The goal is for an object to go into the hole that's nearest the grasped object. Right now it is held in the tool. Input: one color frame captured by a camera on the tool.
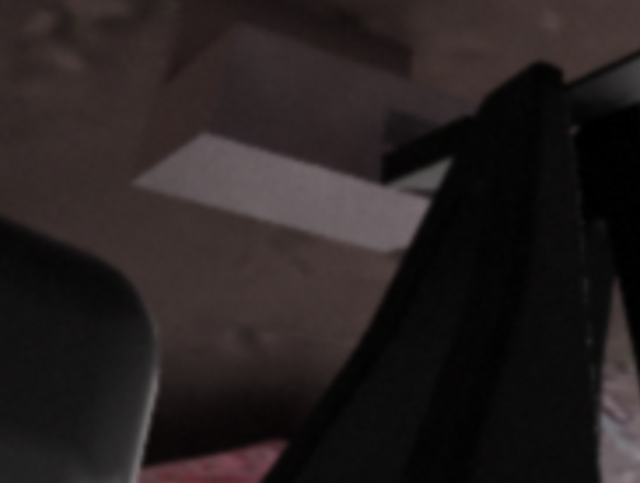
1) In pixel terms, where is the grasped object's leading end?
(420, 173)

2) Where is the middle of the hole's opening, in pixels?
(425, 137)

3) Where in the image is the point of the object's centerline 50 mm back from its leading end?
(592, 102)

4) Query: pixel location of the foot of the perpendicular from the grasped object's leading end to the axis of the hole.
(443, 130)

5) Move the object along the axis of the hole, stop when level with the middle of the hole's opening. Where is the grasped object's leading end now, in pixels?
(402, 180)

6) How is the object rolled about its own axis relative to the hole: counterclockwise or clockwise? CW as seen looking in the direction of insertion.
counterclockwise

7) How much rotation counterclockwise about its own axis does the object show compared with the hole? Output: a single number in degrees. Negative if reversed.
13

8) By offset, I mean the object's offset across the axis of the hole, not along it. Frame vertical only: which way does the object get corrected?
Toward the top

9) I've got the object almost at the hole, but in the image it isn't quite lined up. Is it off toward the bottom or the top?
bottom

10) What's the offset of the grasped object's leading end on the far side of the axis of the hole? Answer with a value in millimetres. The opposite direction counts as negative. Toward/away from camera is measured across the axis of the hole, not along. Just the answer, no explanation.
-6.5

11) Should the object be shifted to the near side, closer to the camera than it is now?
No

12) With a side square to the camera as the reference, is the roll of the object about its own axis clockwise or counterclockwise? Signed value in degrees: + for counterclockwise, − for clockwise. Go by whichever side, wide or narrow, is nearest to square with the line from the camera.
-23

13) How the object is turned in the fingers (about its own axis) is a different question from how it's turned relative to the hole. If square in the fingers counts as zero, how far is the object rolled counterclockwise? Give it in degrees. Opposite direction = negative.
14
